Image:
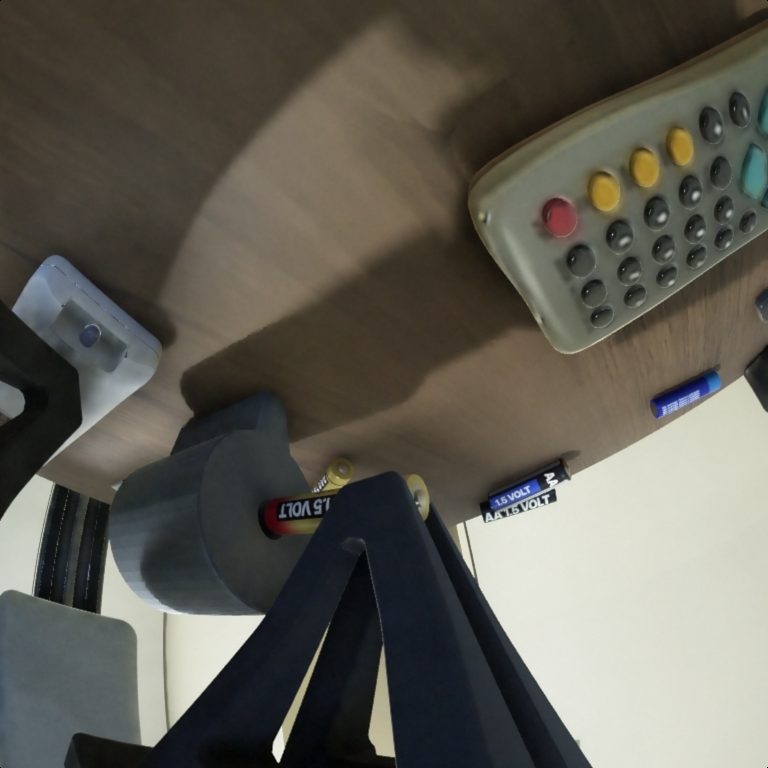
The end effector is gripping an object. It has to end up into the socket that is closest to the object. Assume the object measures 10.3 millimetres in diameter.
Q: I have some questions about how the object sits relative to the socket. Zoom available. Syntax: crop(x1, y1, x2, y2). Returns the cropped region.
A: crop(230, 440, 350, 560)
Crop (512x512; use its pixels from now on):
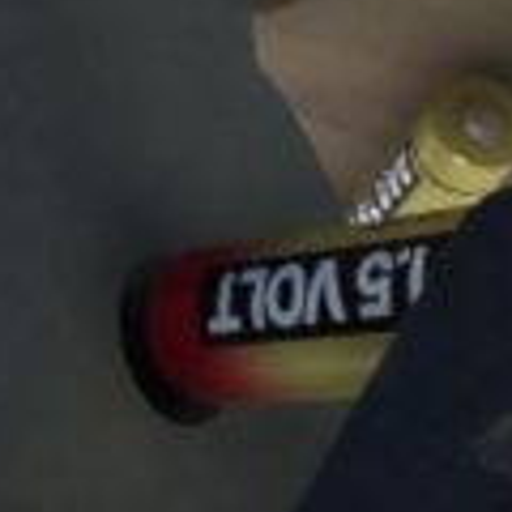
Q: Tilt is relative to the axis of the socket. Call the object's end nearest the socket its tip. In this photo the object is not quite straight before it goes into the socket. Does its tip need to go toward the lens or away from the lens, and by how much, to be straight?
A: Toward the lens, 13.3°
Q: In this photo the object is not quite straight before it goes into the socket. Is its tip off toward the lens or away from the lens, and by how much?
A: Away from the lens, 13.3°
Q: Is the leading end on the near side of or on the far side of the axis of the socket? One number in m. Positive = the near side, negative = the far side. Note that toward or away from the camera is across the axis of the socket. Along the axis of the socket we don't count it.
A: -0.0019
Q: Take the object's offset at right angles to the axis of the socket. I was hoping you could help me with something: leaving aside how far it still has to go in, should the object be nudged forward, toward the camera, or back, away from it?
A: forward
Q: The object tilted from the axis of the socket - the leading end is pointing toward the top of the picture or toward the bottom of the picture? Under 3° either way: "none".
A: Up
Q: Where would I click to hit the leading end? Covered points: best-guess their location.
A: [206, 325]
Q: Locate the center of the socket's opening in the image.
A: [177, 338]
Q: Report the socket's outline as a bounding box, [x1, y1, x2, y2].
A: [118, 250, 233, 427]
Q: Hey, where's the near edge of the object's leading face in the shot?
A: [145, 337]
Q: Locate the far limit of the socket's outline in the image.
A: [228, 327]
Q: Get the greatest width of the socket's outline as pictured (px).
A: 180
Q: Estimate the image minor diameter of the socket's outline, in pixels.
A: 108
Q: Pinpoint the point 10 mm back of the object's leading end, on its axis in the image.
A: [313, 315]
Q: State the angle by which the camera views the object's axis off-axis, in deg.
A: 40.8
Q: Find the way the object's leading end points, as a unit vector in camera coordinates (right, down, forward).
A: [-0.83, 0.29, 0.48]
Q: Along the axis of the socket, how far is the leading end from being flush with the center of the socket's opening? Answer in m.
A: 0.0010 m
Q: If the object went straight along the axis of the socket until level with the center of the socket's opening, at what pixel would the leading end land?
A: [193, 328]
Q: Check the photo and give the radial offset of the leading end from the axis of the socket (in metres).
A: 0.0020
